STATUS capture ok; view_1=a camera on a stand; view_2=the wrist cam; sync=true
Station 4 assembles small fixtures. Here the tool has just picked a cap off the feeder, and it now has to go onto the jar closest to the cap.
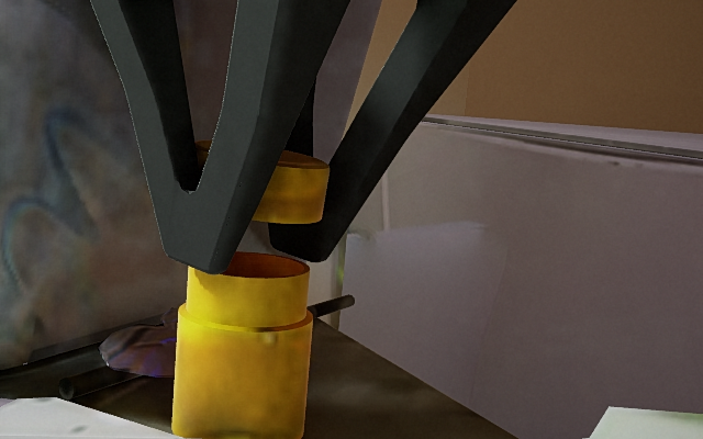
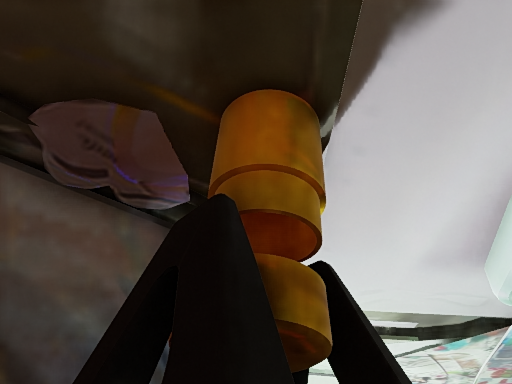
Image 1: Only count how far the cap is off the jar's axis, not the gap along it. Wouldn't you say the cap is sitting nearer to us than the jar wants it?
No
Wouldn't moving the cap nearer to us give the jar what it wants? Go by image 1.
Yes
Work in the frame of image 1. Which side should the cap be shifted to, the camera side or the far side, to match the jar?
The camera side, 2.0 mm.
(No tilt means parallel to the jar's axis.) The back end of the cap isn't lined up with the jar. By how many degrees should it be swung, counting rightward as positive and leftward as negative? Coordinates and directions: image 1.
-5°
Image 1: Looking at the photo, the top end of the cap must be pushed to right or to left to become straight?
left
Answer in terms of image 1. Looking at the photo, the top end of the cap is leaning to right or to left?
right
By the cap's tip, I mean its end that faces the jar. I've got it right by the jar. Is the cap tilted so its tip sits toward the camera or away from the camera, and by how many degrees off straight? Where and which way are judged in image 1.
Tip away from the camera, 2°
